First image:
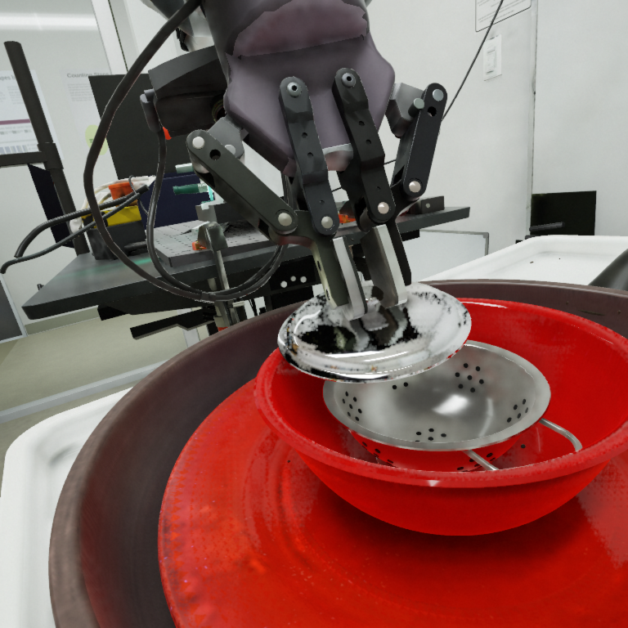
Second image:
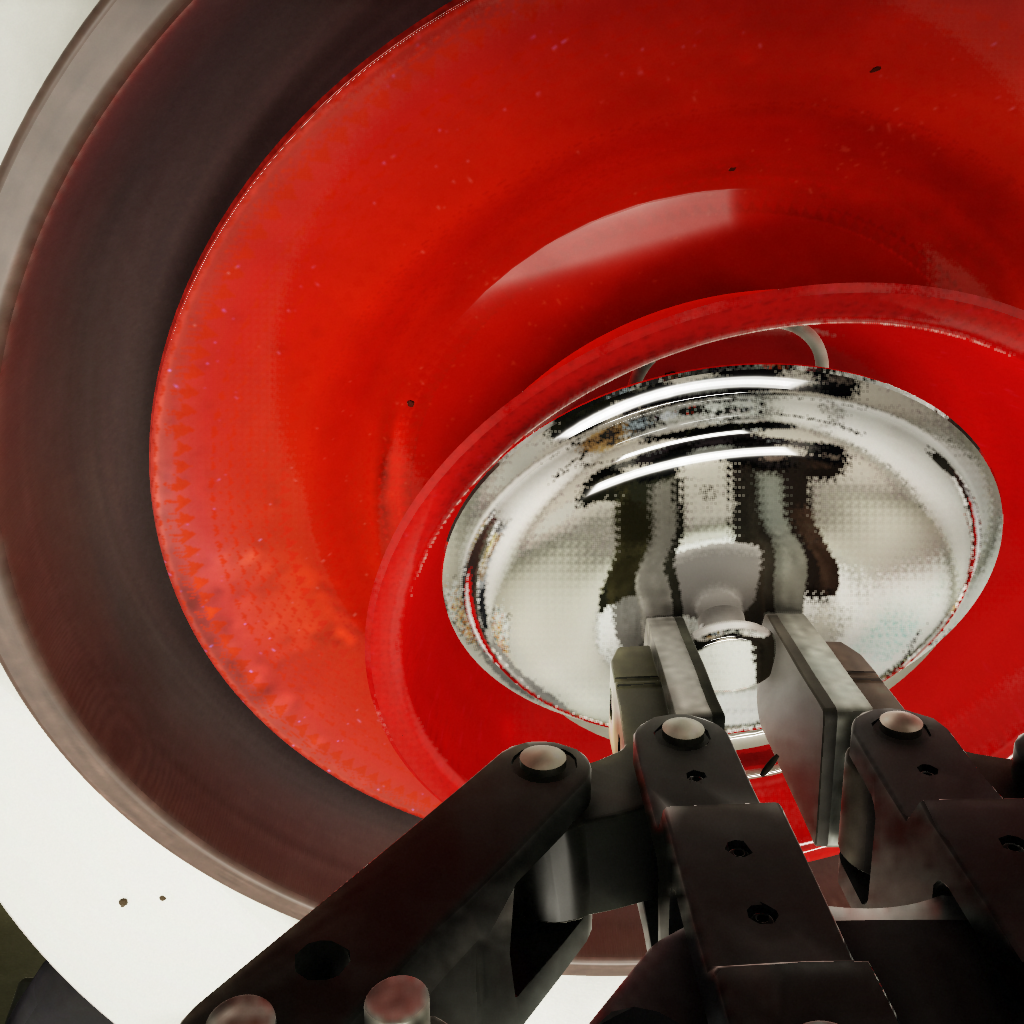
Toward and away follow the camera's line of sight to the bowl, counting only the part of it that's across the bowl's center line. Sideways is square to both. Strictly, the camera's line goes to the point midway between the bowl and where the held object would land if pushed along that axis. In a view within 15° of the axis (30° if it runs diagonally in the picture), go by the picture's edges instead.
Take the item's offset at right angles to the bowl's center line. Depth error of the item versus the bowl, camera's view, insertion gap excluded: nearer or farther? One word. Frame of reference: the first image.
farther

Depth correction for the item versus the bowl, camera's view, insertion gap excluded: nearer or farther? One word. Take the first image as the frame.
nearer

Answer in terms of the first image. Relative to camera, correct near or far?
Near

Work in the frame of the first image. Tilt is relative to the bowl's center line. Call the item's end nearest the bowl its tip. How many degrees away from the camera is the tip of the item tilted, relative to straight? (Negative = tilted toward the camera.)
9°

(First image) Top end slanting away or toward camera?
toward

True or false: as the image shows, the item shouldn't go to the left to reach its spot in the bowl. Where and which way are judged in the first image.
True

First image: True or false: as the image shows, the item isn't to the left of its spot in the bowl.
False
